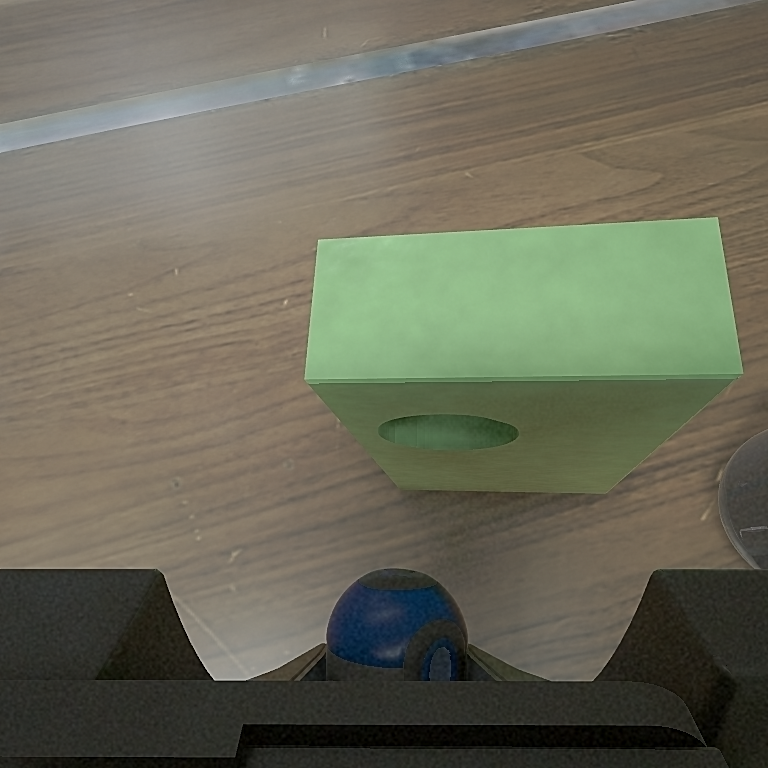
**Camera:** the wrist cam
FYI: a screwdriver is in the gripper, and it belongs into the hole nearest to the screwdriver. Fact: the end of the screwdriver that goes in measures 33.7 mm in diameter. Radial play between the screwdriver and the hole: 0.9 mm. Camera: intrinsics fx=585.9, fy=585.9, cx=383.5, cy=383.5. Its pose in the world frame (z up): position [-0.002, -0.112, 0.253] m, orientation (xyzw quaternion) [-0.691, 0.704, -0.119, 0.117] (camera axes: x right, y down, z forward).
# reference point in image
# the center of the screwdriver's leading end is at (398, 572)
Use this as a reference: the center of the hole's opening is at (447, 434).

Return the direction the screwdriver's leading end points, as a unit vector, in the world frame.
[0.97, -0.05, 0.24]
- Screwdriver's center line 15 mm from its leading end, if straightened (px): (396, 639)
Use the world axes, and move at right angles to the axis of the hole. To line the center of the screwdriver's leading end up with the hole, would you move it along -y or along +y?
-y
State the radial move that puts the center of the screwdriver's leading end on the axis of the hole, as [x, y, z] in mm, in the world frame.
[-0.7, -10.8, 4.3]
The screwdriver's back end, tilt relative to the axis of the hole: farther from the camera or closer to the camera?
Farther
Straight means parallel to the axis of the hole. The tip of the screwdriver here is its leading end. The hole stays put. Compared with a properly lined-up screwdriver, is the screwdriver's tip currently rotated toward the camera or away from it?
The tip is rotated 14.2° toward the camera.
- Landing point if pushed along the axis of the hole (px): (403, 436)
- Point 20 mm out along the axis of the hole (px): (446, 514)
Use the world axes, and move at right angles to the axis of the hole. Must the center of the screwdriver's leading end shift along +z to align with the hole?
Yes
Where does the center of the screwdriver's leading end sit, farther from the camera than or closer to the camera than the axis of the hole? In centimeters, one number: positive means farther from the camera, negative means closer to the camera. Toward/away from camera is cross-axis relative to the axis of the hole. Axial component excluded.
0.36
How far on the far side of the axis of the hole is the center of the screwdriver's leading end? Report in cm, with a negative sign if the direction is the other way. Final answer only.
0.36
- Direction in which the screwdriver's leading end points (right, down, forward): [0.03, -1.00, 0.09]
